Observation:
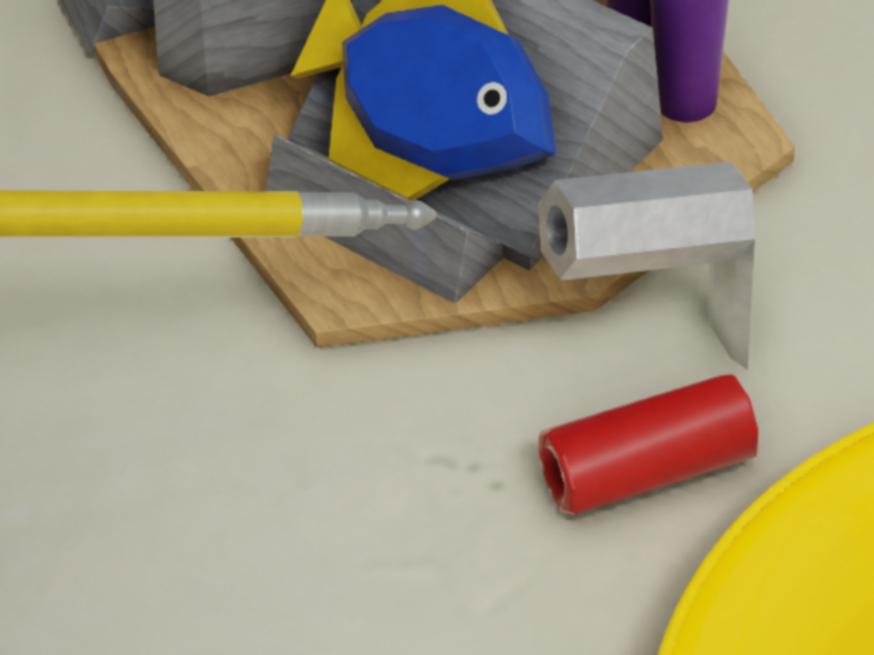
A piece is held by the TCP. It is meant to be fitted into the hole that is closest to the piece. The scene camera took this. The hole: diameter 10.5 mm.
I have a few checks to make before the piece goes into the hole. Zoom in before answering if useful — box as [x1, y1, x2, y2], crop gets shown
[360, 100, 680, 420]
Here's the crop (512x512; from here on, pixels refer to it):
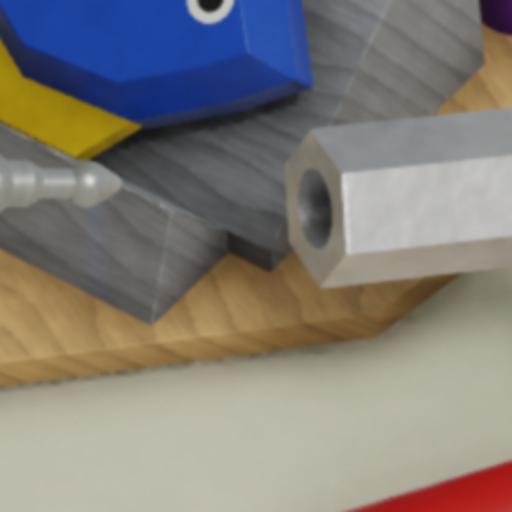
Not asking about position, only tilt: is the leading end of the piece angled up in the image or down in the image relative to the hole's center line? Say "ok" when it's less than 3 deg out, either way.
Down
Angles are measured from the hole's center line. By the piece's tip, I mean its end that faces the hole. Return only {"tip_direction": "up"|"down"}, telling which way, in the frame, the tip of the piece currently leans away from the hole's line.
{"tip_direction": "down"}
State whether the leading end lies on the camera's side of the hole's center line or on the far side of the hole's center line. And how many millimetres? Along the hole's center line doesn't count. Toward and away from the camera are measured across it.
6.7 mm to the far side
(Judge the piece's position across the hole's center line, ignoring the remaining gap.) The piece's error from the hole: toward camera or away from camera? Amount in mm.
Away from camera, 6.7 mm.
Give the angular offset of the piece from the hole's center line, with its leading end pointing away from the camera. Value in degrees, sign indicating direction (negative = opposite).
-1.5
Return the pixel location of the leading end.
(120, 183)
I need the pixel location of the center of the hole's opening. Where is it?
(315, 208)
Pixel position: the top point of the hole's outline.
(310, 168)
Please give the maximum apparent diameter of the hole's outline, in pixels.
81
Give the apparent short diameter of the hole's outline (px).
33
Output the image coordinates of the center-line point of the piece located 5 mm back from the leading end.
(83, 183)
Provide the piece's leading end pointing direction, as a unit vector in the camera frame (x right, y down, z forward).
[0.94, -0.01, 0.35]
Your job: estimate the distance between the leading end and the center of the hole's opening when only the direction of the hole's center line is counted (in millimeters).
23.8
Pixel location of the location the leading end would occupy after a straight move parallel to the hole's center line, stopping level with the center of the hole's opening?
(289, 165)
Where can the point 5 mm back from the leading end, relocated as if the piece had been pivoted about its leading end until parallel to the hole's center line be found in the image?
(84, 187)
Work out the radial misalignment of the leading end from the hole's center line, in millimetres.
8.9
